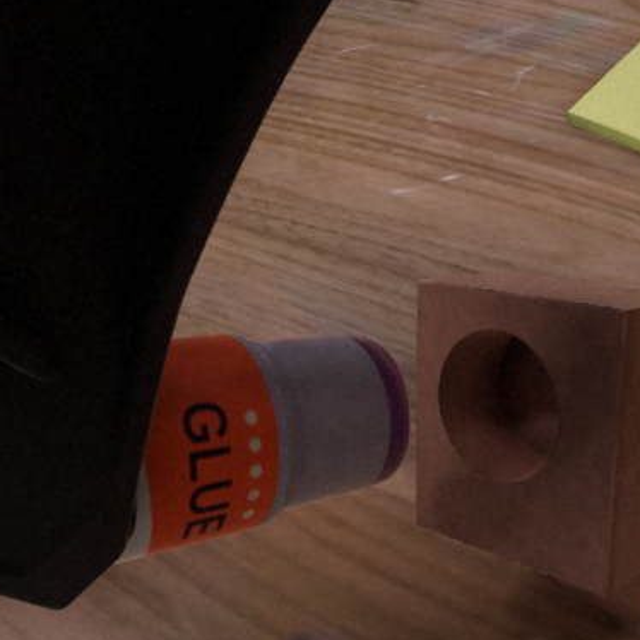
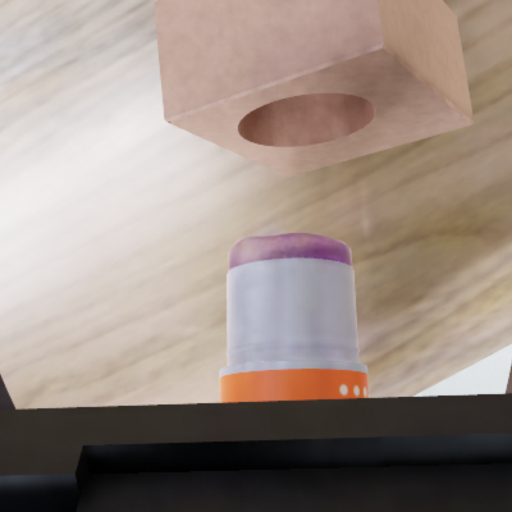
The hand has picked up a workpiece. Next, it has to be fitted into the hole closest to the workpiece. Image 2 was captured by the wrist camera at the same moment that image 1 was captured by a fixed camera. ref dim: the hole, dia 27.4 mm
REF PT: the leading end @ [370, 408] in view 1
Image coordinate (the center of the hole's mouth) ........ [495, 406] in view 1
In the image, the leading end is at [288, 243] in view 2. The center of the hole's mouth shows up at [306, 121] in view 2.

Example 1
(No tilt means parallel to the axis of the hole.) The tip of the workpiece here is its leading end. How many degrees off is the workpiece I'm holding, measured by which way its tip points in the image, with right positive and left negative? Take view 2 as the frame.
4.7°
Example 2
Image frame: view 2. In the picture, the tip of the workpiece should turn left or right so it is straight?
left
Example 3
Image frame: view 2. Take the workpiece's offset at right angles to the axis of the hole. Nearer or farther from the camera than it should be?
nearer
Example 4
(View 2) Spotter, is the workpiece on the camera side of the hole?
Yes
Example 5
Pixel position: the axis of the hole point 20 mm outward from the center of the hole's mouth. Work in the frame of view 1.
[413, 430]
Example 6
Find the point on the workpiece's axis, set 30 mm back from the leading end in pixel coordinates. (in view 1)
[199, 436]
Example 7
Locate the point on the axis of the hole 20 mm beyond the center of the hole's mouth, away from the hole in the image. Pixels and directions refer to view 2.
[318, 218]
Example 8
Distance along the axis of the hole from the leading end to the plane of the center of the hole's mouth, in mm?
24.4 mm
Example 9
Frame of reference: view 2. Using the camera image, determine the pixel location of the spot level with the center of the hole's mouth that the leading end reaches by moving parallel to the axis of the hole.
[274, 124]
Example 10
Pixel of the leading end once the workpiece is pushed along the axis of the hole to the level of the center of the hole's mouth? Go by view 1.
[472, 382]
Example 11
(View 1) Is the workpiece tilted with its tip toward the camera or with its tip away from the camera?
It's tilted 2.3° with its tip toward the camera.
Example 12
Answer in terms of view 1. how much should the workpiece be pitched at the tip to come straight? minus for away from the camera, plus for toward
-2.3°
